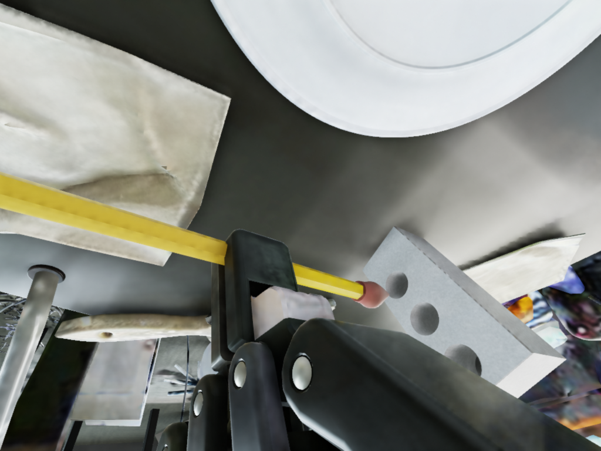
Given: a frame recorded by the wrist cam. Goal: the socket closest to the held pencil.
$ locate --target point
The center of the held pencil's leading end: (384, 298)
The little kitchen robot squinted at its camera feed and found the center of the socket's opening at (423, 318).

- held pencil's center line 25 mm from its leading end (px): (352, 289)
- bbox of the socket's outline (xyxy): [410, 302, 439, 335]
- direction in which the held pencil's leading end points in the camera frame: [0.76, 0.32, 0.57]
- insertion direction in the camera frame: [0.84, 0.30, 0.45]
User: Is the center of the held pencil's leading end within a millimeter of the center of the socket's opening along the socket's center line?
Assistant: no
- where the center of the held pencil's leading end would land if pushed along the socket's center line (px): (425, 309)
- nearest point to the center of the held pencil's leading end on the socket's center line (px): (382, 309)
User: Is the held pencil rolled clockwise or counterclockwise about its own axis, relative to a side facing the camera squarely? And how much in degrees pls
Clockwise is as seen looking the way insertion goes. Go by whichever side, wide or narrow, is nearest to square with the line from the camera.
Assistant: clockwise, 33°
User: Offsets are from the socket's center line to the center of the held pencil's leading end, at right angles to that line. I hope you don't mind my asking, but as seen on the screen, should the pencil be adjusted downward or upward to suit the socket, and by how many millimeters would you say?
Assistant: Downward, 5 mm
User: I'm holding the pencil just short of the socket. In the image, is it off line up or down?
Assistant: up
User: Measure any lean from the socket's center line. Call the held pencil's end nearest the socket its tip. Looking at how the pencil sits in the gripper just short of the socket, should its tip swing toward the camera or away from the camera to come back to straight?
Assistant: Its tip should swing 9° toward the camera.
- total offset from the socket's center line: 5 mm
